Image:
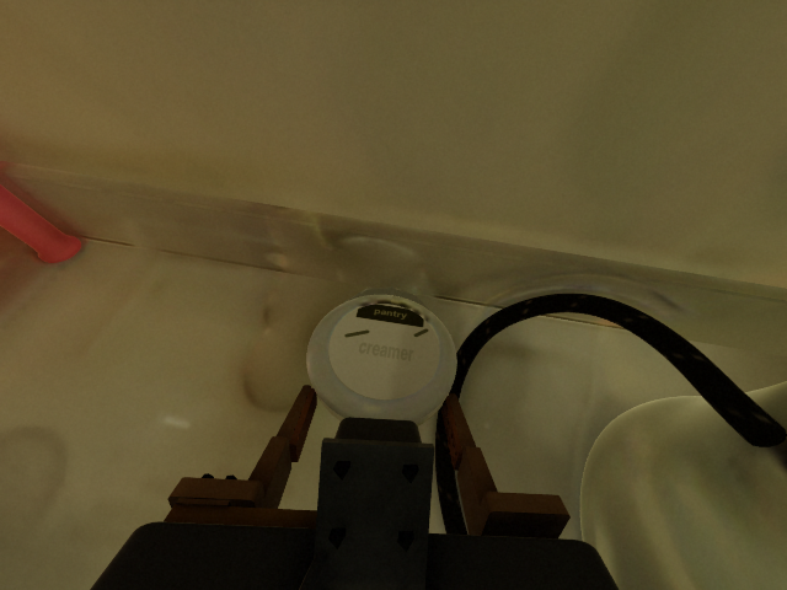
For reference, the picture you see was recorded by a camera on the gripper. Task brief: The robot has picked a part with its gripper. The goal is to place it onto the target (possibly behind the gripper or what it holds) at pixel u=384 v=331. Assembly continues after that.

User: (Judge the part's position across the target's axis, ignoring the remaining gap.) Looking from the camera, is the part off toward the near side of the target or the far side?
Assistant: Near side
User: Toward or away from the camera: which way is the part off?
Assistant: Toward the camera
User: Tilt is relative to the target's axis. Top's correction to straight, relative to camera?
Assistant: 11° toward the camera.
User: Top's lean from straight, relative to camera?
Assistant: 11° away from the camera.
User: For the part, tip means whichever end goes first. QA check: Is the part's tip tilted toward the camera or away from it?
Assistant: The tip is tilted 11° toward the camera.
